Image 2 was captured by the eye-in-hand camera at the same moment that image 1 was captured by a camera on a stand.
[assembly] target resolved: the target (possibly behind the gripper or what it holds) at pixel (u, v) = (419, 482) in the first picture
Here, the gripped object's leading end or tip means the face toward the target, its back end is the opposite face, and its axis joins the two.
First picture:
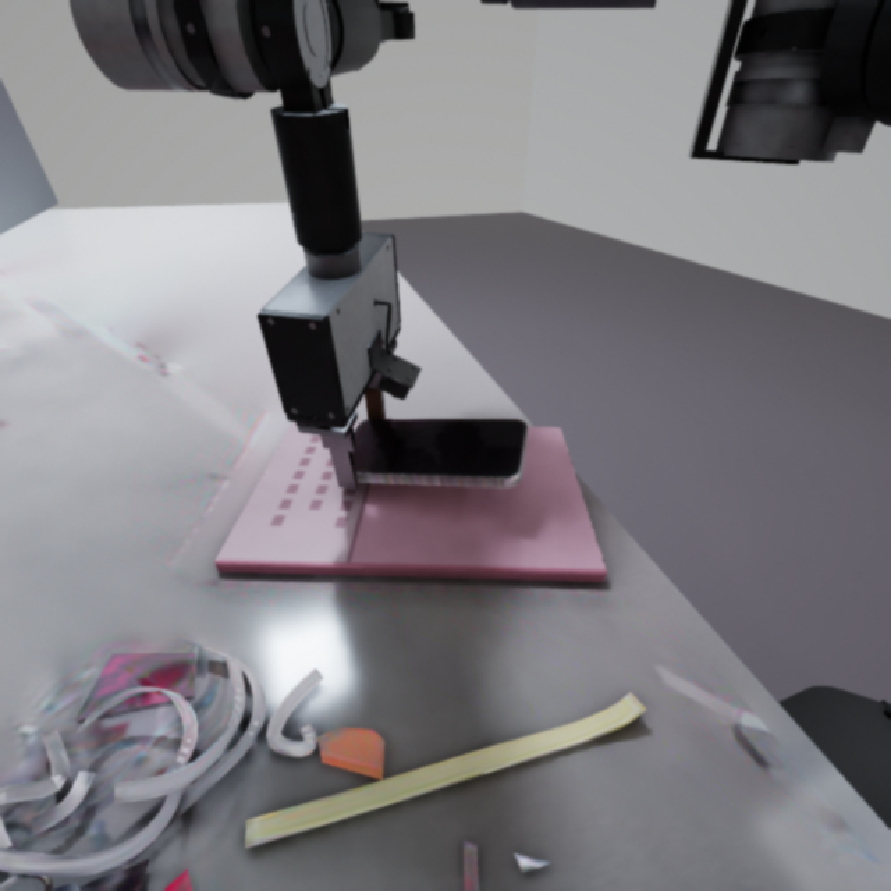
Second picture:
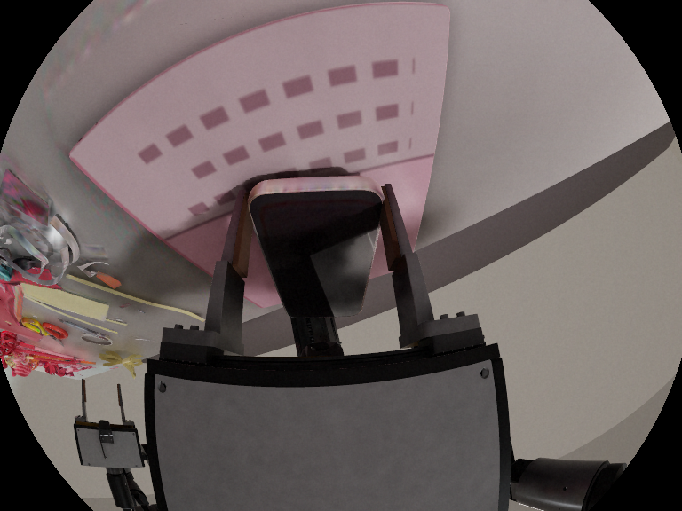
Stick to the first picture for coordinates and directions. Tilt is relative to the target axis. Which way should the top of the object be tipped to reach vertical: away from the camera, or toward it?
away

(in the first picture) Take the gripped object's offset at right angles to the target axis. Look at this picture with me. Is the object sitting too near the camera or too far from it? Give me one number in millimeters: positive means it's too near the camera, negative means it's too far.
-6 mm

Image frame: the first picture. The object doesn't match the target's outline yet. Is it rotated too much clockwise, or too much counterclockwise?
It's rotated too much clockwise.

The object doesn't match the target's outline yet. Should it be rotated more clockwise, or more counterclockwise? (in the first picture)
It should be rotated more counterclockwise.

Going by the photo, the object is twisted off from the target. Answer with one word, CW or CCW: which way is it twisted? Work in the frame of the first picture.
CW

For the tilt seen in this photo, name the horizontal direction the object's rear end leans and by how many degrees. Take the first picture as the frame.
Left, 10°

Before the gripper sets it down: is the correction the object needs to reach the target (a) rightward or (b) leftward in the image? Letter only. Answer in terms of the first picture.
b
